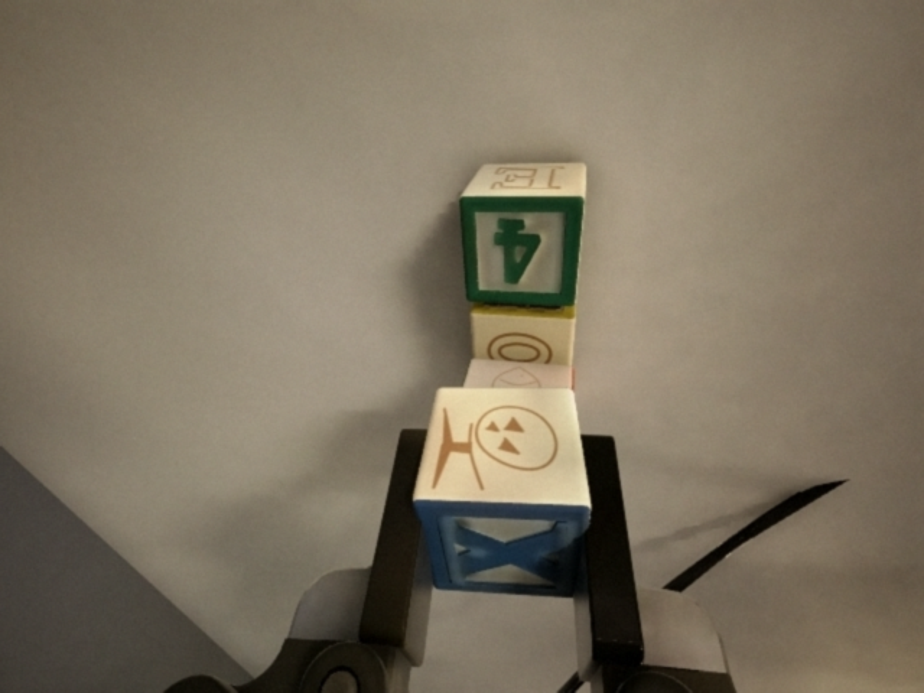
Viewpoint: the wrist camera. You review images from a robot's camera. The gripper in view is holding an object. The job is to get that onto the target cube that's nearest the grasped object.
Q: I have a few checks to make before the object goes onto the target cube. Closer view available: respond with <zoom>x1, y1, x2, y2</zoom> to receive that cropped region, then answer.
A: <zoom>330, 270, 710, 650</zoom>
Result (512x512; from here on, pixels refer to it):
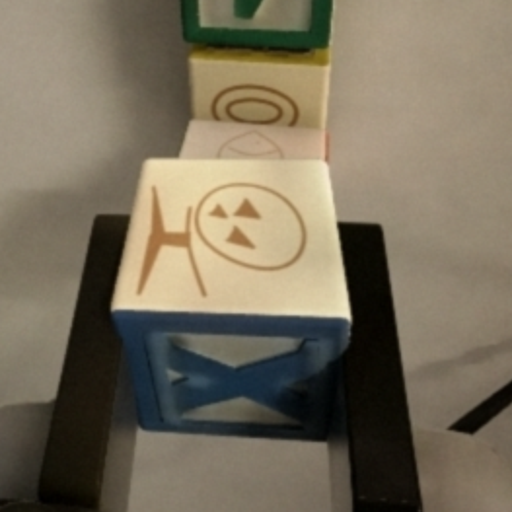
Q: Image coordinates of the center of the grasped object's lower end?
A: [236, 220]
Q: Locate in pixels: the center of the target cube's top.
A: [256, 91]
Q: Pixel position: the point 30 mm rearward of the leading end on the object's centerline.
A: [230, 381]
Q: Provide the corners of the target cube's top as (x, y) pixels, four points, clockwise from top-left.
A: [185, 56], [331, 63], [326, 126], [190, 116]
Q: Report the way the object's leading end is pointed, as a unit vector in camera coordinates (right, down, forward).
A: [0.11, -0.57, 0.81]
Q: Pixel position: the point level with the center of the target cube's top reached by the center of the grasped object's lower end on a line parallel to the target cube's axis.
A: [257, 109]
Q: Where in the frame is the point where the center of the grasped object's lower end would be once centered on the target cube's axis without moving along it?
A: [234, 200]
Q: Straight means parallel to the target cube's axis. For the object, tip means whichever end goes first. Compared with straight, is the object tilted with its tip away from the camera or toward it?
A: It's tilted with its tip away from the camera.
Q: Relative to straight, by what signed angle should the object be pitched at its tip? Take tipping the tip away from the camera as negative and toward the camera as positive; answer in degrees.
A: +2°
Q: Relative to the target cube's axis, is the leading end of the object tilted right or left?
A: left
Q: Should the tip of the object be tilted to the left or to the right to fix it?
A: The tip should be tilted to the right.
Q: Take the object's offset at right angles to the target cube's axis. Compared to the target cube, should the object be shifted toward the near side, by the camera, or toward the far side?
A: Toward the near side, 4.6 mm.
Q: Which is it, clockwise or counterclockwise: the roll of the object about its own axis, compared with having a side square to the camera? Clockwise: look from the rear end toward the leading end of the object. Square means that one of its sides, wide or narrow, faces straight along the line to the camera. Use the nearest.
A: counterclockwise
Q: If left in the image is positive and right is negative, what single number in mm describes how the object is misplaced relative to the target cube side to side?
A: -0.9 mm
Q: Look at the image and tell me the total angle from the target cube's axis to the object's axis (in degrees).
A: 6 degrees
